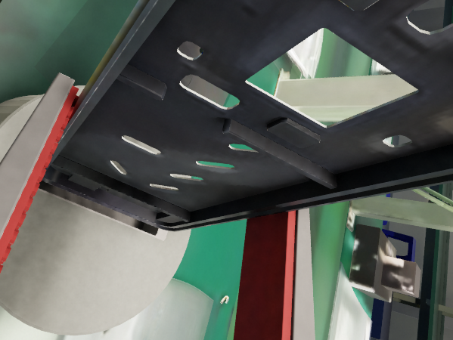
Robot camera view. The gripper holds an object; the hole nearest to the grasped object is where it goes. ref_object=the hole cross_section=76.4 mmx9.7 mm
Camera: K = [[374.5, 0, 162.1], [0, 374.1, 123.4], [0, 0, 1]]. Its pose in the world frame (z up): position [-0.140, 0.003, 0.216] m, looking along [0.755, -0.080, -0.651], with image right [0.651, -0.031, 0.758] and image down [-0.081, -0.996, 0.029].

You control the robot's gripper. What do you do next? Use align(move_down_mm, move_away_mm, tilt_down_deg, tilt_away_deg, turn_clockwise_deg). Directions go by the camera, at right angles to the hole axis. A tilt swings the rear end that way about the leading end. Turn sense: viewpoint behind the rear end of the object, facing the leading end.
align(1.7, -0.4, 9, 8, -1)
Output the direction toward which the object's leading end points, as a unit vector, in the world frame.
[0.33, -0.38, -0.86]
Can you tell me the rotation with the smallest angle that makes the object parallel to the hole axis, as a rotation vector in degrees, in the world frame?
[10, 6, 1]
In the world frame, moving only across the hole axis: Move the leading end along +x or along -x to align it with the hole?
-x
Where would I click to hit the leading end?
[107, 199]
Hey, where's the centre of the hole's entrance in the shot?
[99, 202]
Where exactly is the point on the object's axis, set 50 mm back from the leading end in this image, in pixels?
[147, 178]
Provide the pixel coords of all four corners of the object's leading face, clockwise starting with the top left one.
[46, 164], [167, 215], [163, 230], [39, 180]
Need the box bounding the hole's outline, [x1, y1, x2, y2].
[24, 162, 161, 236]
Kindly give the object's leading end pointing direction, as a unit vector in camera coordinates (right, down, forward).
[-0.43, 0.32, 0.84]
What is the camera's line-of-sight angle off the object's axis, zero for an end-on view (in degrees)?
19.5°
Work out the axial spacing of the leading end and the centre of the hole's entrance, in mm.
7 mm
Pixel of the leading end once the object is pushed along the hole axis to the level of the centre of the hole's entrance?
[100, 199]
